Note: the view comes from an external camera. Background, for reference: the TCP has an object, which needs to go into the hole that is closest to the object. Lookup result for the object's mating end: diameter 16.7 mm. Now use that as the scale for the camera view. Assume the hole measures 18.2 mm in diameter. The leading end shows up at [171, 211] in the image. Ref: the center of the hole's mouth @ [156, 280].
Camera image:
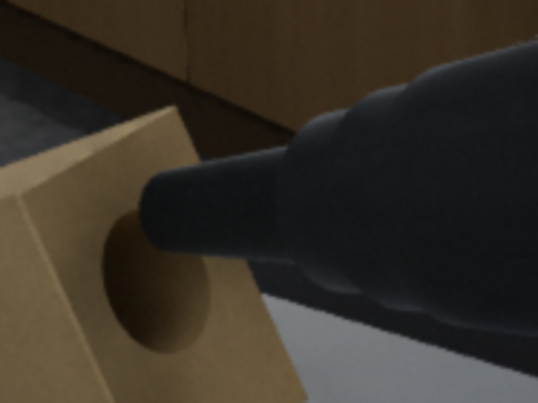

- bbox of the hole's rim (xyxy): [102, 208, 209, 354]
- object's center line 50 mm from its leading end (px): [479, 194]
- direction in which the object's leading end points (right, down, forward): [-0.53, 0.09, 0.84]
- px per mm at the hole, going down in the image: 8.3
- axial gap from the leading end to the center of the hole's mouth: 6.9 mm
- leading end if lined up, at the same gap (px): [197, 268]
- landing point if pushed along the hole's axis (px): [131, 224]
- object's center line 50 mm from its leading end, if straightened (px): [504, 105]
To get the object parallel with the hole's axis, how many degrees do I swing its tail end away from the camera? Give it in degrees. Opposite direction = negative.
9
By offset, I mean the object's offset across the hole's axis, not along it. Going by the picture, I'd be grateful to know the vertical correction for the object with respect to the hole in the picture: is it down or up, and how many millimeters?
Down, 7.4 mm
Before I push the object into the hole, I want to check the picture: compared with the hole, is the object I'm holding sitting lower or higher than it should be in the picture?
higher
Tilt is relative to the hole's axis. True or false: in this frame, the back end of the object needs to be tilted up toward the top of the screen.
True
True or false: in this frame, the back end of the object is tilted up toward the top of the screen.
False
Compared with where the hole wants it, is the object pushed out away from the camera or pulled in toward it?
Pulled in
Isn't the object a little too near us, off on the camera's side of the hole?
Yes
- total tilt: 13°
